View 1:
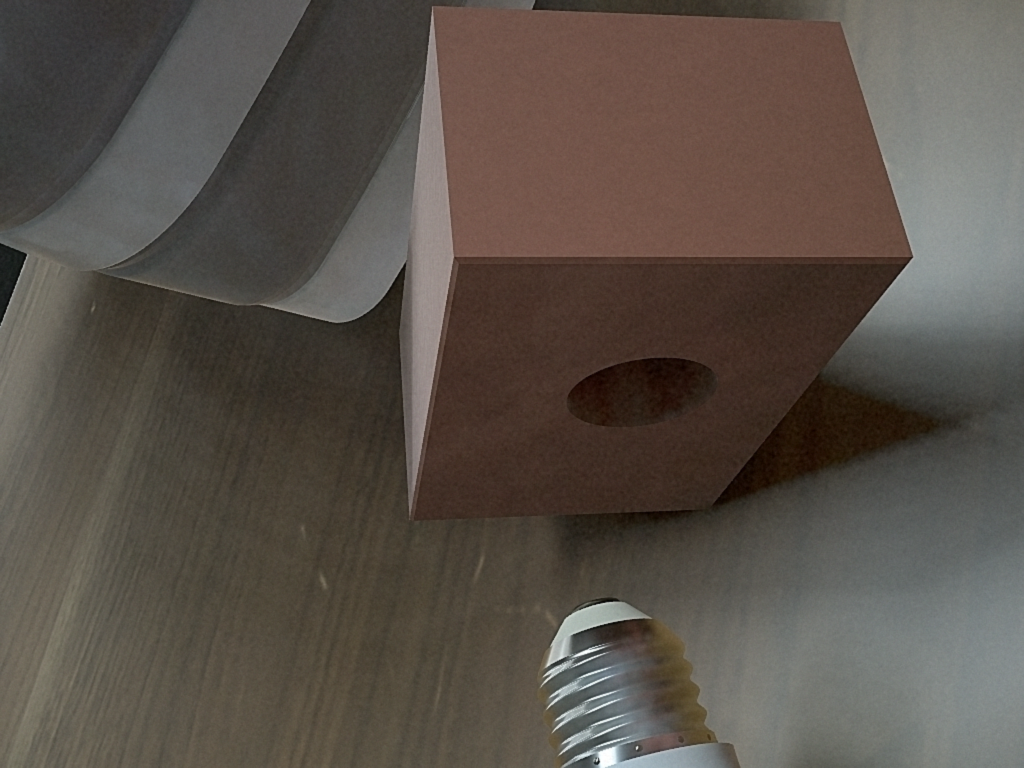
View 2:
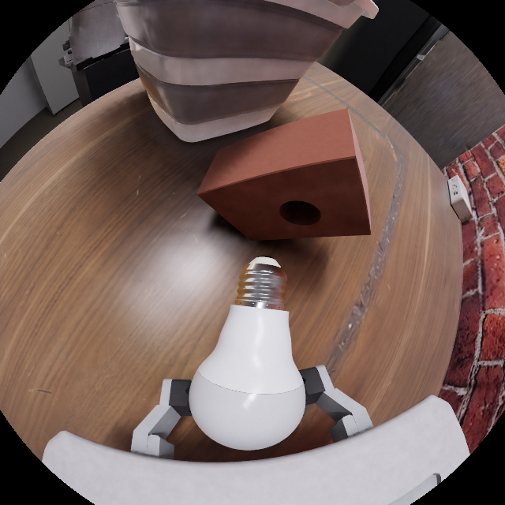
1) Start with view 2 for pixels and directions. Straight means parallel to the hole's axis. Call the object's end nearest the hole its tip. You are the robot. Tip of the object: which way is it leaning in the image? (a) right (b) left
b
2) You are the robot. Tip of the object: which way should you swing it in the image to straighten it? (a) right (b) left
a
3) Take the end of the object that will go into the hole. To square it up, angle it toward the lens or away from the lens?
Away from the lens
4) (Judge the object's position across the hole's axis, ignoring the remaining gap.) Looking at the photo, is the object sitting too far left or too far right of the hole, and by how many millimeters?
Too far left, 14.4 mm
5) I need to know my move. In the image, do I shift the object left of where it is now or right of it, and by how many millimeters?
Right of it, 14.4 mm
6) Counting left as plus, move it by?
-14.4 mm
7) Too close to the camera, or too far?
Too close.
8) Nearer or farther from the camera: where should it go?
farther
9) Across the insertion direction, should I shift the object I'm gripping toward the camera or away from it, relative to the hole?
I should shift it away from the camera.
